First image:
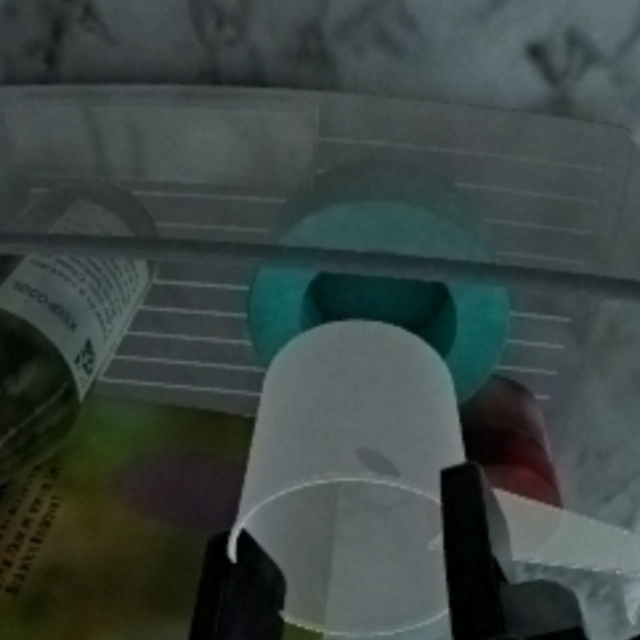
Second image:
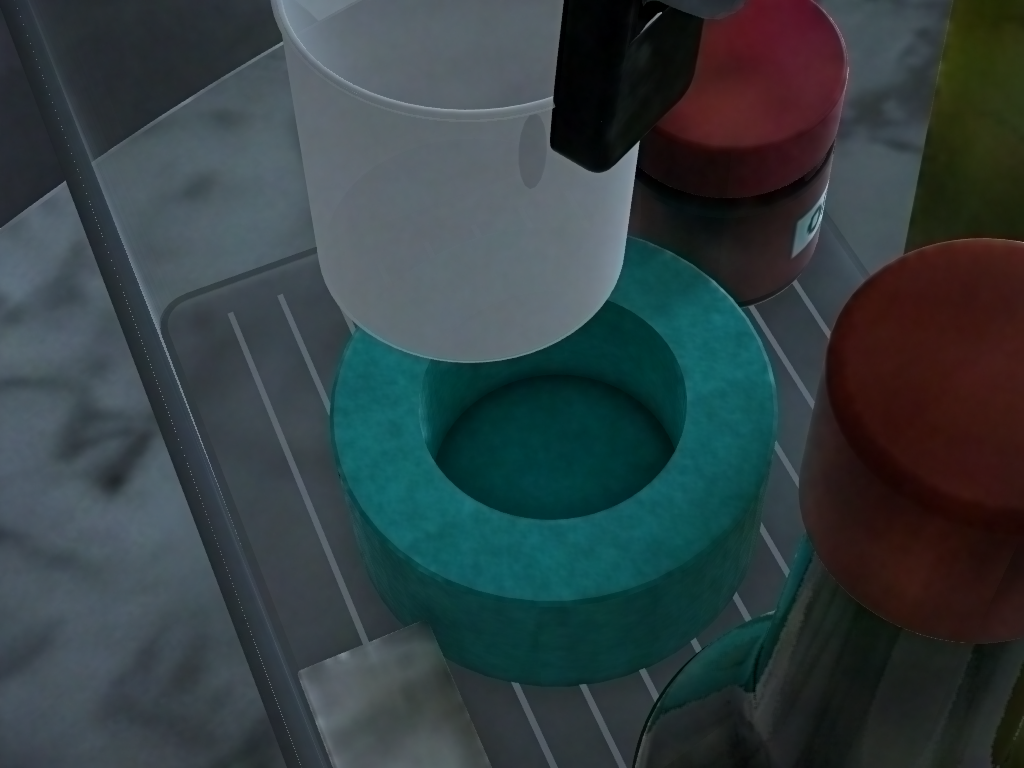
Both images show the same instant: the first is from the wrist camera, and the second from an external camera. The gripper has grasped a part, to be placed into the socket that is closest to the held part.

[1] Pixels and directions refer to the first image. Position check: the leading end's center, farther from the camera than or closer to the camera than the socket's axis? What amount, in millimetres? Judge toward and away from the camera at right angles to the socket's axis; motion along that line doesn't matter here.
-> Closer, 13.3 mm
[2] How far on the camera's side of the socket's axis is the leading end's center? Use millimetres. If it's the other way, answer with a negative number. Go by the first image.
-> 13.3
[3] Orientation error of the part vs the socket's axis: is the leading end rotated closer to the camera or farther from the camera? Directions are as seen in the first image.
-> Closer
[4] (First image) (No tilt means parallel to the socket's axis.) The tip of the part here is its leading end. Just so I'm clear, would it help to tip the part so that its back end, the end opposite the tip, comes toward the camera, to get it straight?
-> Yes
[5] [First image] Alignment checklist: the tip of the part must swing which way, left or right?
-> right
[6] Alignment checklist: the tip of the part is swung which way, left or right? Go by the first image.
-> left
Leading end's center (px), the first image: (358, 397)
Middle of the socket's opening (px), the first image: (378, 323)
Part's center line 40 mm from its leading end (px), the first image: (354, 530)
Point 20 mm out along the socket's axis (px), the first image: (376, 359)
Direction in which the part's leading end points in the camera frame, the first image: [0.11, -0.64, 0.76]
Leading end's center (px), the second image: (471, 244)
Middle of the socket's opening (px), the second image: (552, 400)
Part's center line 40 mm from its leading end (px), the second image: (469, 32)
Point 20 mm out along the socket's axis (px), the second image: (549, 336)
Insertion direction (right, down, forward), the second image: [0.04, 0.54, 0.84]
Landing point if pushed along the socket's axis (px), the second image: (493, 446)
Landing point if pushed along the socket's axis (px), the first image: (367, 282)
